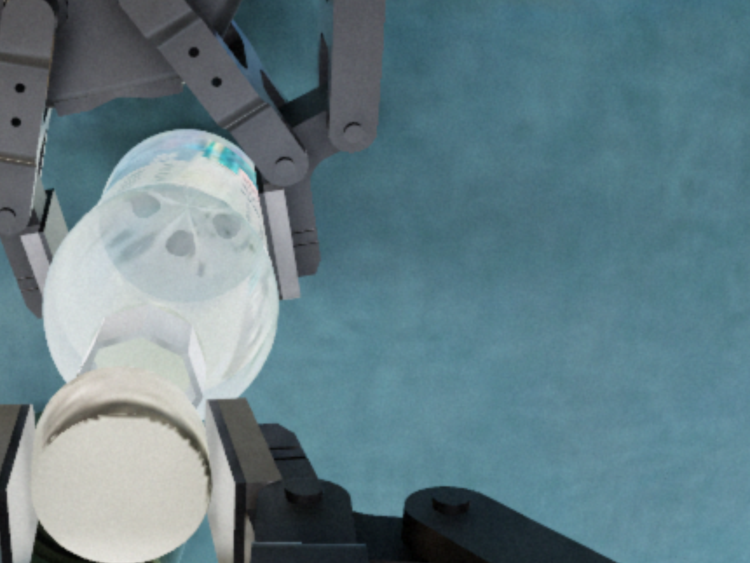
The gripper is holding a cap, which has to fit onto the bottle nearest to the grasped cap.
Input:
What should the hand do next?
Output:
Tilt the cap's back end 8° left and 3° to the far side, pivoting on its leading end. Move the cap 3.1 mm to the near side. Then guide it straight on.
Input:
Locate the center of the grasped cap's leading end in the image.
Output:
[119, 440]
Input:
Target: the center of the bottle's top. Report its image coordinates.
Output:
[137, 390]
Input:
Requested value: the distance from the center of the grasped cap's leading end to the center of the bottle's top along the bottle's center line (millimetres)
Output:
15.8 mm
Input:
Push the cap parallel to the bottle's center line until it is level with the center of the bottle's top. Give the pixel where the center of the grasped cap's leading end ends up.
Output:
[130, 403]
